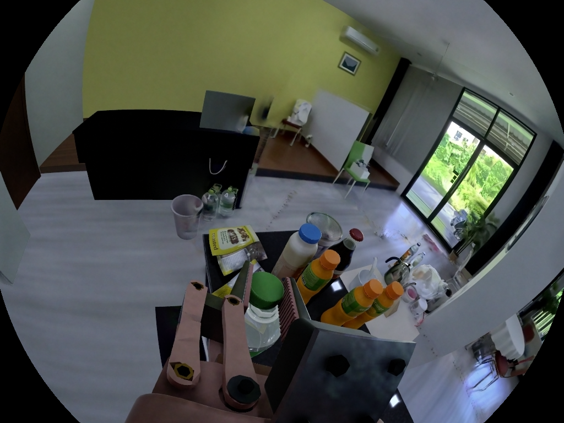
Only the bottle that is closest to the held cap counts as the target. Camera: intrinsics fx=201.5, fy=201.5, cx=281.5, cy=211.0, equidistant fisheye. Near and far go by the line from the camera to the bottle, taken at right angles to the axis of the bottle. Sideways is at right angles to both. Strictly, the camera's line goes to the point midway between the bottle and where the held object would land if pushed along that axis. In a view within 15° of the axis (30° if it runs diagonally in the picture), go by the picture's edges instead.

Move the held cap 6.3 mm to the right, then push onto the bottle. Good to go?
Not yet. Swing the held cap's rear end 12° toward the viewer, pivoting on its bottom. Then make that move, and push it straight on.
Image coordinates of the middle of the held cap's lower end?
(261, 293)
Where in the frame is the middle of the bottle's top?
(266, 301)
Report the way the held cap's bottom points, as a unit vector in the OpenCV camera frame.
[-0.41, 0.80, 0.44]
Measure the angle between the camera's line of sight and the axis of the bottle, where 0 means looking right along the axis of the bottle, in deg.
28
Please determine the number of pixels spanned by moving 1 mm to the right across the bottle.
1.3
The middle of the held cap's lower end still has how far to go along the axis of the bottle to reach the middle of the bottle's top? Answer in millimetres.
5.3 mm
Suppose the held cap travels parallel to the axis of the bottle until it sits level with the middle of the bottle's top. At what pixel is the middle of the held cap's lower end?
(260, 296)
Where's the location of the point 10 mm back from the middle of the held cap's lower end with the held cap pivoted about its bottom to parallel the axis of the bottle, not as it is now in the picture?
(265, 288)
